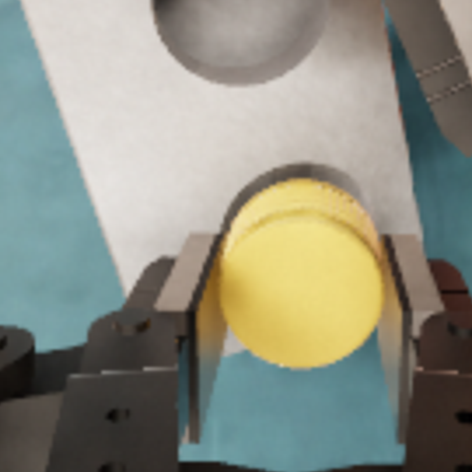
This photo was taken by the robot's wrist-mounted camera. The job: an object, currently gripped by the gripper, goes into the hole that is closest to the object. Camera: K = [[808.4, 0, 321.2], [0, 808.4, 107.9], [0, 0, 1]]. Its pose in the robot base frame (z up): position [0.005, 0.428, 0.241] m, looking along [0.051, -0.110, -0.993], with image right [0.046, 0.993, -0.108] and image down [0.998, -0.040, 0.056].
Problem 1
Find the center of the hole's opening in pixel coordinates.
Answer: (299, 234)

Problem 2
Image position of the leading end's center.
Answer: (303, 253)

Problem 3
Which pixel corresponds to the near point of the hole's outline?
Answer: (274, 168)

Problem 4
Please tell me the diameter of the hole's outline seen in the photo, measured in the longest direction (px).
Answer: 159 px

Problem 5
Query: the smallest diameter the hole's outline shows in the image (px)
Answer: 136 px

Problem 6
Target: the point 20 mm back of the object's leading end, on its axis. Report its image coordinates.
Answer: (302, 292)

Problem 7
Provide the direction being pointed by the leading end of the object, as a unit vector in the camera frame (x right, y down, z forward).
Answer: [-0.01, -0.17, 0.99]

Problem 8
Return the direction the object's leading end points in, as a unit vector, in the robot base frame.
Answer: [-0.12, -0.12, -0.99]

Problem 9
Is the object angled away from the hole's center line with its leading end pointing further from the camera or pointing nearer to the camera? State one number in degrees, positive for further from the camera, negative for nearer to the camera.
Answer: 13.9

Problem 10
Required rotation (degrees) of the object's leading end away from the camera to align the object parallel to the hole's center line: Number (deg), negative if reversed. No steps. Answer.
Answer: -13.9

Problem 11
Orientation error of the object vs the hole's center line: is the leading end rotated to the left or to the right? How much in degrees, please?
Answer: right, 7.2°

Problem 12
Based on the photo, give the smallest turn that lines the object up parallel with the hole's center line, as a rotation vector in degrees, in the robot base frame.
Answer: [-11, 11, 0]

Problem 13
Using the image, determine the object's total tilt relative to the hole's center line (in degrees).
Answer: 15.6°
